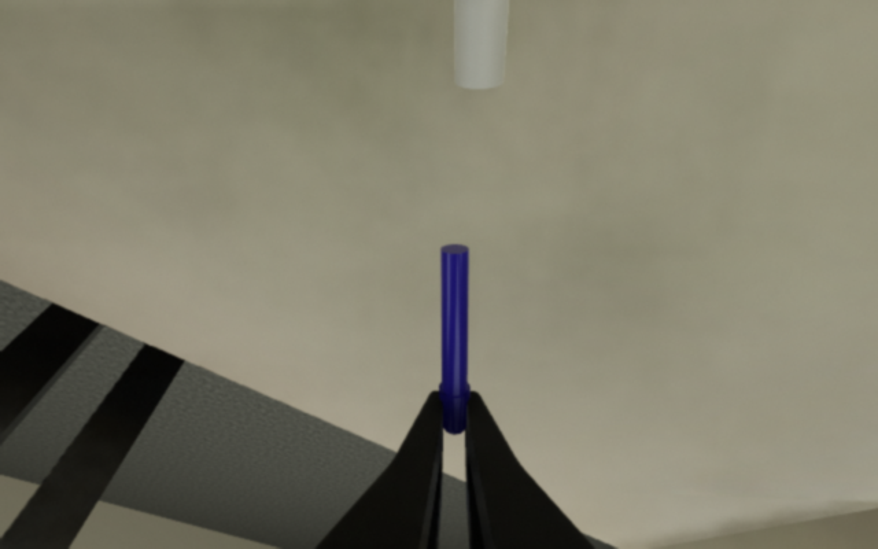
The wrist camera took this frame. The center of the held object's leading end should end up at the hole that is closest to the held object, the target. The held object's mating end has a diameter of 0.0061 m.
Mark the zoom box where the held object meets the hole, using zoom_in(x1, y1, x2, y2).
zoom_in(270, 0, 640, 370)
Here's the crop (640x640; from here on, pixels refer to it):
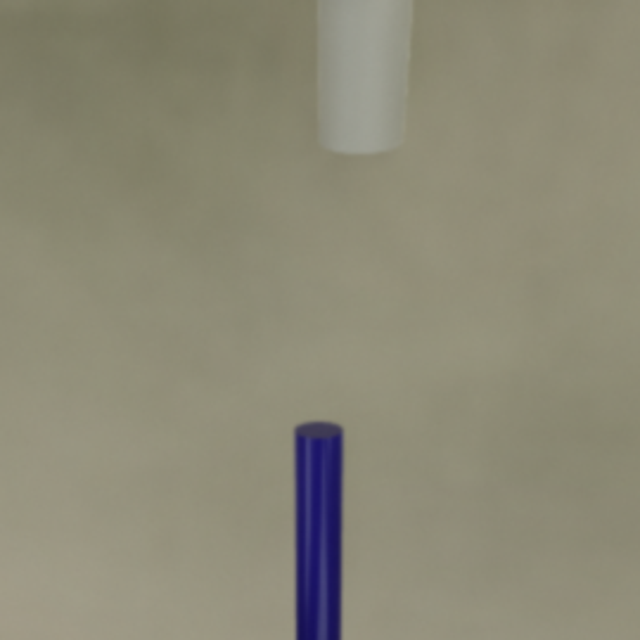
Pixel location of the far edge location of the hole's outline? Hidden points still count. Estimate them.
(360, 131)
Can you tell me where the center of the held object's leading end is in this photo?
(318, 429)
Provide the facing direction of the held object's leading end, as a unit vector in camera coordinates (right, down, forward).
[-0.02, -0.92, -0.40]
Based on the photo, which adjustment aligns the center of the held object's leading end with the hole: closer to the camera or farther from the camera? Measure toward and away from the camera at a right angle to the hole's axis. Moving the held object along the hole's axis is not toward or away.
farther
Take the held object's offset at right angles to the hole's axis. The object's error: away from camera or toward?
Toward the camera.
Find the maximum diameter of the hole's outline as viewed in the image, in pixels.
70
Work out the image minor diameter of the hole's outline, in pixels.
20
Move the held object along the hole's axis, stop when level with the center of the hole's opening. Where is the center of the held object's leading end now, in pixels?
(315, 158)
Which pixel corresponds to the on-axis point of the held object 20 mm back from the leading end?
(318, 570)
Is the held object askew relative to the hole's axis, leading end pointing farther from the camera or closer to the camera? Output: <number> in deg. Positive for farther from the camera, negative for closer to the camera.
+18
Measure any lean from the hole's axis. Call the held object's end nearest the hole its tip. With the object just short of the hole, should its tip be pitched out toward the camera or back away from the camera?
Out toward the camera
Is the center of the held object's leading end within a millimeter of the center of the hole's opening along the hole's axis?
no
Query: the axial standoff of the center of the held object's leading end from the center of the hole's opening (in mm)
31.4
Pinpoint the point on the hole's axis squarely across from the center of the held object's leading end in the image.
(353, 404)
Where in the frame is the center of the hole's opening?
(361, 140)
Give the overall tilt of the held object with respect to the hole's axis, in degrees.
18
